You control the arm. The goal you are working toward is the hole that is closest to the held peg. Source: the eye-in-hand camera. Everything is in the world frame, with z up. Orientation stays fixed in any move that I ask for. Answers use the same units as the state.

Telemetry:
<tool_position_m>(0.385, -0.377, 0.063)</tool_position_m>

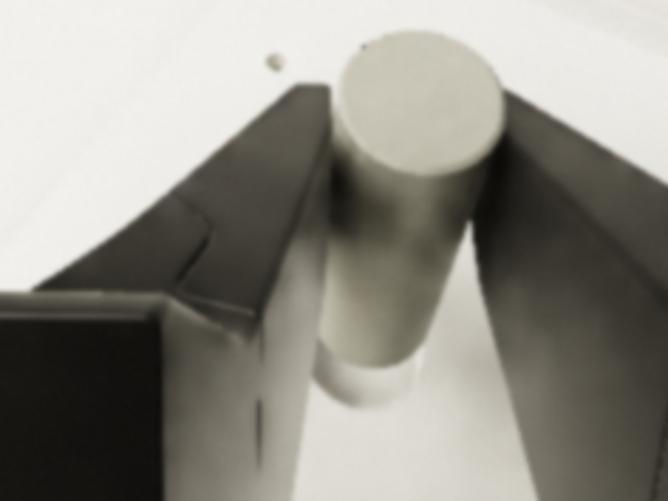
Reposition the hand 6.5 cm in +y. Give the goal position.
(0.385, -0.312, 0.063)
